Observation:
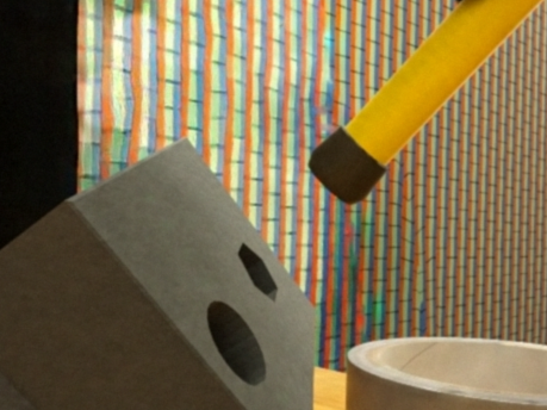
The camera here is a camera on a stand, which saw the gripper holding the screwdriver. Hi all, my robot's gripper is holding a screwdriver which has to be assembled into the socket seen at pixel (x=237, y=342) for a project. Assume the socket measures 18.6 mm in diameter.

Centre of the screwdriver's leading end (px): (330, 183)
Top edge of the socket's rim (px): (212, 301)
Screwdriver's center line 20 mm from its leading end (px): (412, 96)
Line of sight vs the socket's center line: 66°

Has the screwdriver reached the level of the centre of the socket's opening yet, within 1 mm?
No
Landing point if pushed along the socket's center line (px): (190, 277)

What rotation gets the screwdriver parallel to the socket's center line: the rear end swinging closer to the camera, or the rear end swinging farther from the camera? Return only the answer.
Farther

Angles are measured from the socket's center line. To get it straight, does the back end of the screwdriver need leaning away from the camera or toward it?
Away from the camera

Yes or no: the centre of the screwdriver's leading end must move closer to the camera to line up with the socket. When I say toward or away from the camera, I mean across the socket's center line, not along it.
No

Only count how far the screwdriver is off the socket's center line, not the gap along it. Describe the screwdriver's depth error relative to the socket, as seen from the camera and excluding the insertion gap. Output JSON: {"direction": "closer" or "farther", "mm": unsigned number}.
{"direction": "closer", "mm": 3}

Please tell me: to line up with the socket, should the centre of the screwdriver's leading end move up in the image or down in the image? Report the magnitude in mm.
15 mm down

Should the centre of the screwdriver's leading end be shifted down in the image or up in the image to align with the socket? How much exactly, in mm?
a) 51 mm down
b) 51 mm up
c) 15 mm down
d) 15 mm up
c

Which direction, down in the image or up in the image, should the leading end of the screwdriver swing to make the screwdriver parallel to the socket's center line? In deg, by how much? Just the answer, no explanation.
12° up

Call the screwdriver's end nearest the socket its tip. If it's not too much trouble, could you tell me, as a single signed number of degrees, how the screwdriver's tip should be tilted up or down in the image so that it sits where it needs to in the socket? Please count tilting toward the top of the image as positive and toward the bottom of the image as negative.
+12°
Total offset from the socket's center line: 16 mm
